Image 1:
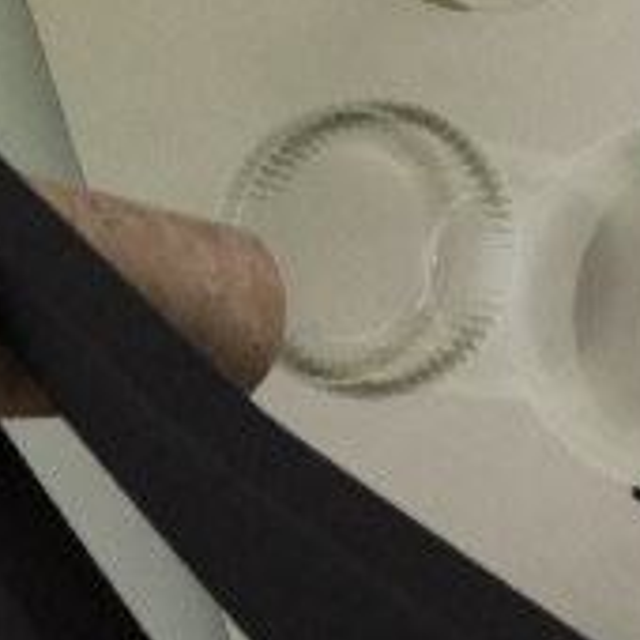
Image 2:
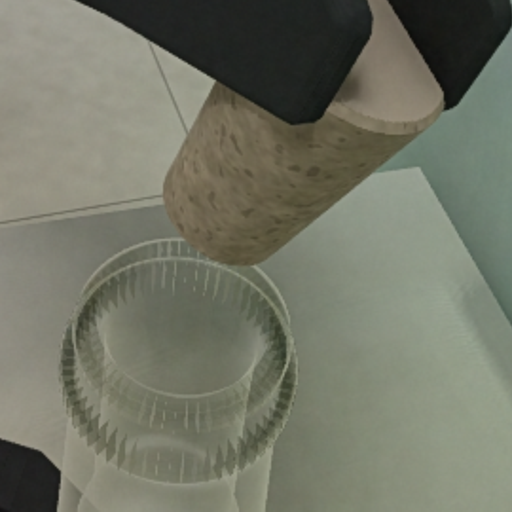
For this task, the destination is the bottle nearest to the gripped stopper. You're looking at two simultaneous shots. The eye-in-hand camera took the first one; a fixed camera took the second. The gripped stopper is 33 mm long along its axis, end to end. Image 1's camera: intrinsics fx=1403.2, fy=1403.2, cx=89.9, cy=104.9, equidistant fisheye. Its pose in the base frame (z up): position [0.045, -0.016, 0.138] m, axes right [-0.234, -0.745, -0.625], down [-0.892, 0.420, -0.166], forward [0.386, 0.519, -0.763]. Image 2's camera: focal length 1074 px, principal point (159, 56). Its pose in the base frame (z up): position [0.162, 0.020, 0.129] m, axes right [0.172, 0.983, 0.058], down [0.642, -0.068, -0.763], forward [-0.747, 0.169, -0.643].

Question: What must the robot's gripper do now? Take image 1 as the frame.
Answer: Tilt the gripped stopper's rear end 21° toward the viewer, pivoting on its leading end. Move the gripped stopper 8 mm toward the top of the picture and 1 mm toward the viewer. Then push it straight in.
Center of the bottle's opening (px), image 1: (322, 241)
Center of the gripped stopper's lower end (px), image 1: (234, 318)
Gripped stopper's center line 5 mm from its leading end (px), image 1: (190, 314)
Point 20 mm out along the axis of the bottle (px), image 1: (210, 221)
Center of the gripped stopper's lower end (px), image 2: (220, 211)
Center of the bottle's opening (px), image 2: (183, 316)
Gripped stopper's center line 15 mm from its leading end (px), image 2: (276, 142)
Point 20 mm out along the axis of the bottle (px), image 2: (196, 212)
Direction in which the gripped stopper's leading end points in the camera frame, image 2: [-0.40, 0.63, 0.66]
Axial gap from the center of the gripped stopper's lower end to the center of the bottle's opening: 12 mm
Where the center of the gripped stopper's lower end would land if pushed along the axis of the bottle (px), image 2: (212, 270)
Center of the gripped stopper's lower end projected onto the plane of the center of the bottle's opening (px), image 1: (298, 323)
